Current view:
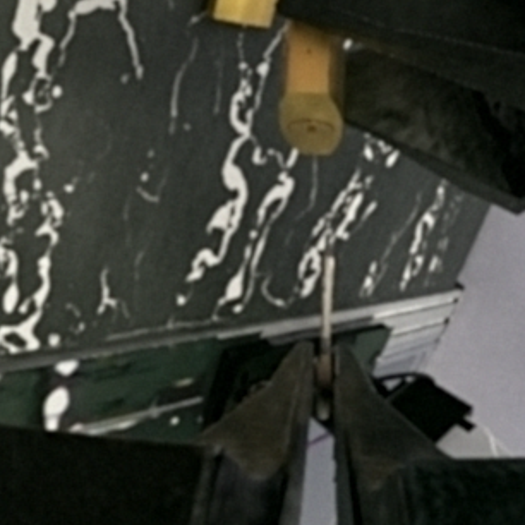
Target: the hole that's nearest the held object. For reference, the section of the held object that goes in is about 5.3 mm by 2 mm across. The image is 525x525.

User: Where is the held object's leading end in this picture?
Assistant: (328, 250)
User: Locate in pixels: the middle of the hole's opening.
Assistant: (311, 128)
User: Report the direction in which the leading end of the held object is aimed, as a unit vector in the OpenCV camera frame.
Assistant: [0.04, -1.00, -0.08]
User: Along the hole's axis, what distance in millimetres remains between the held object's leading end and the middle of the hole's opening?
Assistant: 31 mm
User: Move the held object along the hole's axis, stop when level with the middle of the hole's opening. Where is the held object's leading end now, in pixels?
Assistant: (334, 127)
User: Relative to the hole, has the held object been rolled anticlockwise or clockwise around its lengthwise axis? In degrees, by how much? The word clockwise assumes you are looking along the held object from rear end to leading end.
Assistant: Unclear from this view: probably between 10° clockwise and 27° anticlockwise. I'd look again from closer, or from another side.
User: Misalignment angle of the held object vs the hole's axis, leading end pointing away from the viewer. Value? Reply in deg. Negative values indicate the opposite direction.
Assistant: -7
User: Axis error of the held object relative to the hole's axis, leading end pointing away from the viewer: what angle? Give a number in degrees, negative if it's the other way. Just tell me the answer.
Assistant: -7
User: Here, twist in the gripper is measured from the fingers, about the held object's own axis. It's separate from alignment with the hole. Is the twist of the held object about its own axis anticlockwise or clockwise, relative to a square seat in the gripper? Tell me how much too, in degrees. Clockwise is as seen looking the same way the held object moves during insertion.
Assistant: Hard to tell from this view: probably between 25° clockwise and 12° anticlockwise. I'd look again from closer, or from another side.
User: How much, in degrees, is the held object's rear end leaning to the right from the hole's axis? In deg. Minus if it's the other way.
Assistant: 0
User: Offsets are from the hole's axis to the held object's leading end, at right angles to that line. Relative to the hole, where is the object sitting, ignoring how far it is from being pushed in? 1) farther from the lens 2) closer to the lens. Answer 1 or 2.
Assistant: 2
